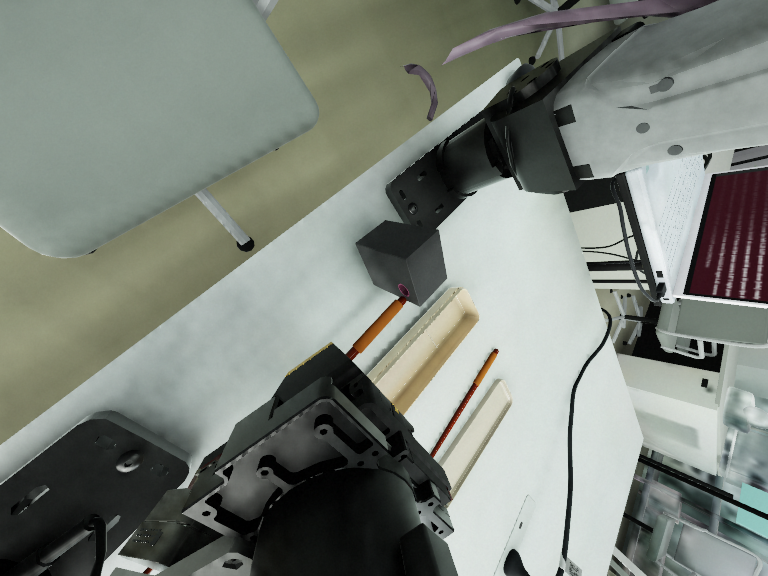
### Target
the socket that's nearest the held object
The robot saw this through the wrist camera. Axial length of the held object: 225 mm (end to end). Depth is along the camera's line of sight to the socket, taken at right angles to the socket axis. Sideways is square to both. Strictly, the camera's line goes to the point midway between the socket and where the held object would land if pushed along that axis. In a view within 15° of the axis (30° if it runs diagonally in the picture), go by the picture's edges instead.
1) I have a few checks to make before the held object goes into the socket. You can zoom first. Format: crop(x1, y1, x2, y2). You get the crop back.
crop(340, 250, 440, 350)
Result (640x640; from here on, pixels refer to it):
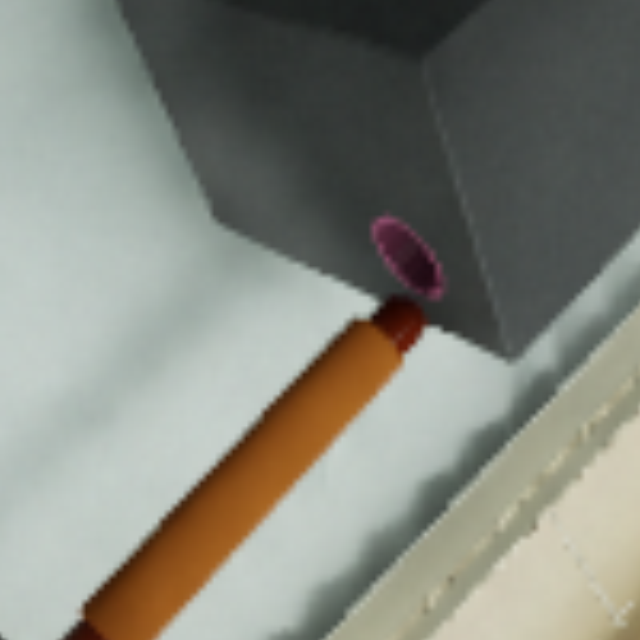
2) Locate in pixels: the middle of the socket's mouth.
(408, 257)
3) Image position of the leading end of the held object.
(413, 306)
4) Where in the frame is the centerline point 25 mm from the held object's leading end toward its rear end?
(292, 435)
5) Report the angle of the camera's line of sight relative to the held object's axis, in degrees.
66°
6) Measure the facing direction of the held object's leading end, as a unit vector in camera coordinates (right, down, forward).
[0.66, -0.65, 0.38]
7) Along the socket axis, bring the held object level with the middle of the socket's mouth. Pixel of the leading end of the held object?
(418, 301)
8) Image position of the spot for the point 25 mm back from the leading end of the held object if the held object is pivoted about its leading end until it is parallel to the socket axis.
(288, 430)
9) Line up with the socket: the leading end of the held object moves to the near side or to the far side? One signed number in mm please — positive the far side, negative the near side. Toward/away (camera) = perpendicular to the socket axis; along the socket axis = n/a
-7.4
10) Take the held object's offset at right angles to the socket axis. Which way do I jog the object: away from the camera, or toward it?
toward
